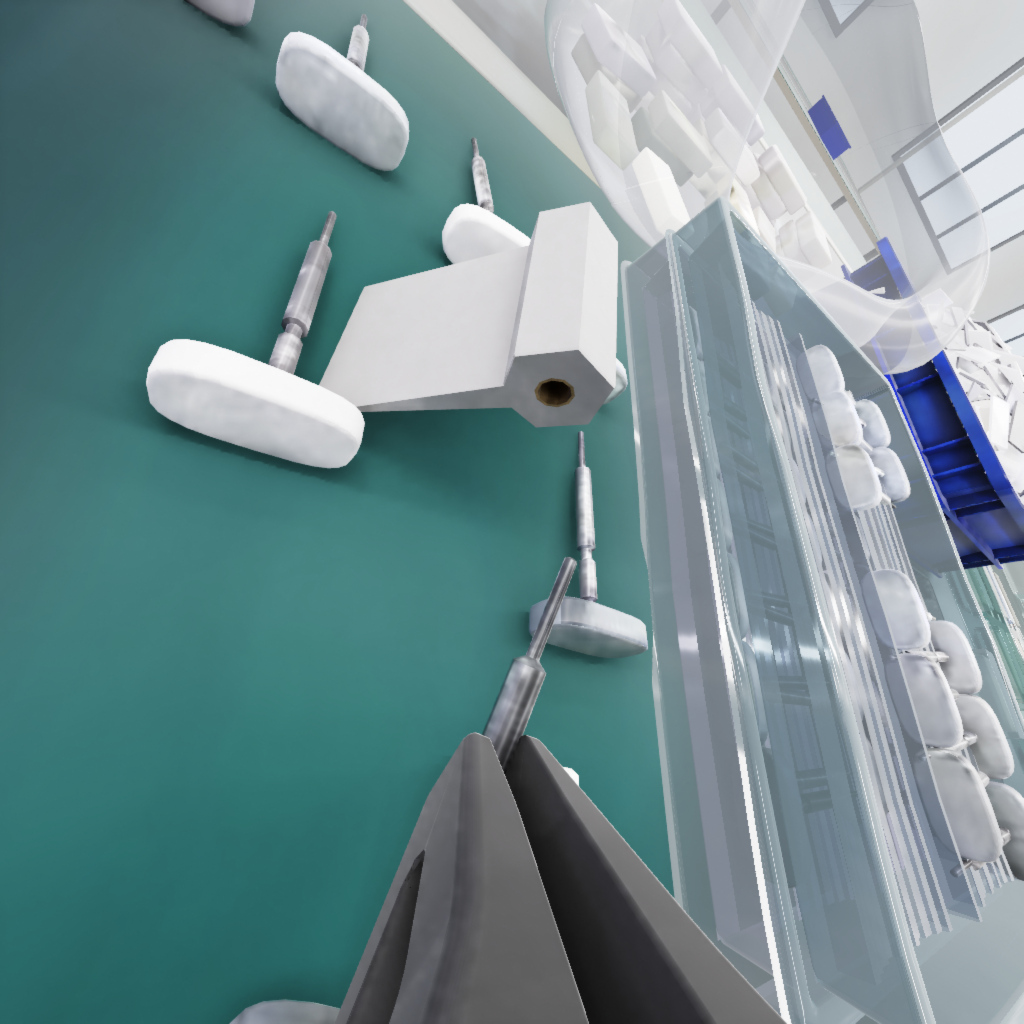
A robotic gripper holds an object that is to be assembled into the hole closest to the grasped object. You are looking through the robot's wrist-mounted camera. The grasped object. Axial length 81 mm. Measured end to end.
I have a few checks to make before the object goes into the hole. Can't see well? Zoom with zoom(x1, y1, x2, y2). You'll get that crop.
zoom(340, 300, 810, 770)
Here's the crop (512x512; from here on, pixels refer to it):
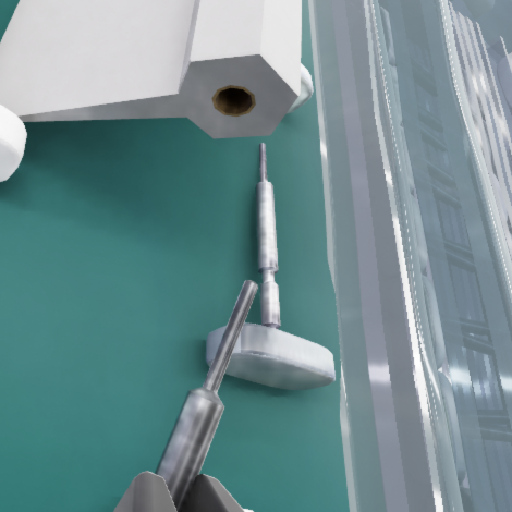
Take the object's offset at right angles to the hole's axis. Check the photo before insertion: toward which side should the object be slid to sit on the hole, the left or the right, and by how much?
The left, 6 mm
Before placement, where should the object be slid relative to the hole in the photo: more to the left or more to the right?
It should be slid more to the left.
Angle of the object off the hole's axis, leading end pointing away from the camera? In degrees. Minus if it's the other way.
-8.7
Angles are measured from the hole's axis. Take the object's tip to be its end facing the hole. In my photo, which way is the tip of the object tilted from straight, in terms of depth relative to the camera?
Toward the camera
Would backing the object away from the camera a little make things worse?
Yes
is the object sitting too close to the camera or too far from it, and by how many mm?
too far from the camera, 5 mm
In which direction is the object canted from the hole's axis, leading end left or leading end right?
Right
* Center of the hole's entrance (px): x=233, y=101
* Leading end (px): x=252, y=281
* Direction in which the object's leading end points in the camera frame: [0.40, -0.87, 0.28]
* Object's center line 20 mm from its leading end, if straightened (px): x=243, y=415
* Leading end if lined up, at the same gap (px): x=216, y=265
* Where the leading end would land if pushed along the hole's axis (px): x=263, y=121
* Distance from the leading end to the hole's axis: 8 mm
